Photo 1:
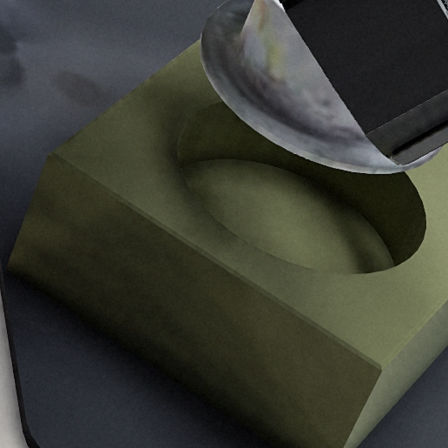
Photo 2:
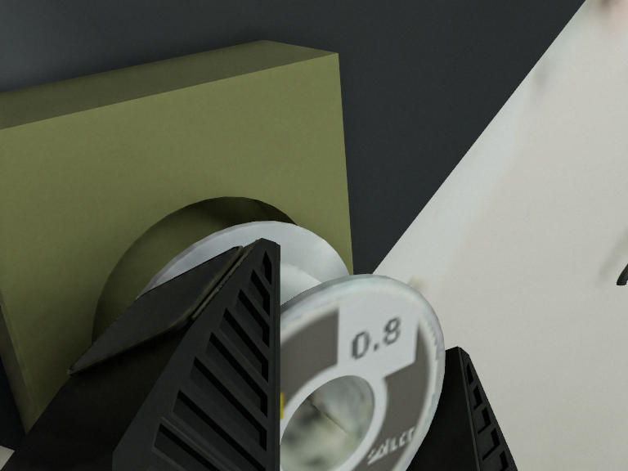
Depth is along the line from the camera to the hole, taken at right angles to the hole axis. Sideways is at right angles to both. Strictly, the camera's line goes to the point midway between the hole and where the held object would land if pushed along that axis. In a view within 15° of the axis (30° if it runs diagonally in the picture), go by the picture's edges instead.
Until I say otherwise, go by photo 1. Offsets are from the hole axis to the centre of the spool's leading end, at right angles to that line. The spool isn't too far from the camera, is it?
Yes, it is.
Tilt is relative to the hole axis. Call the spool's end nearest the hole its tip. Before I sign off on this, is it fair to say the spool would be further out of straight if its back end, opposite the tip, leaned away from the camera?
No
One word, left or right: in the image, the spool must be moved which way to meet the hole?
right
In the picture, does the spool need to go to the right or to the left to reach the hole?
It needs to go to the right.
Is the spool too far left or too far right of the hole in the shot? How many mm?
Left, 4.5 mm
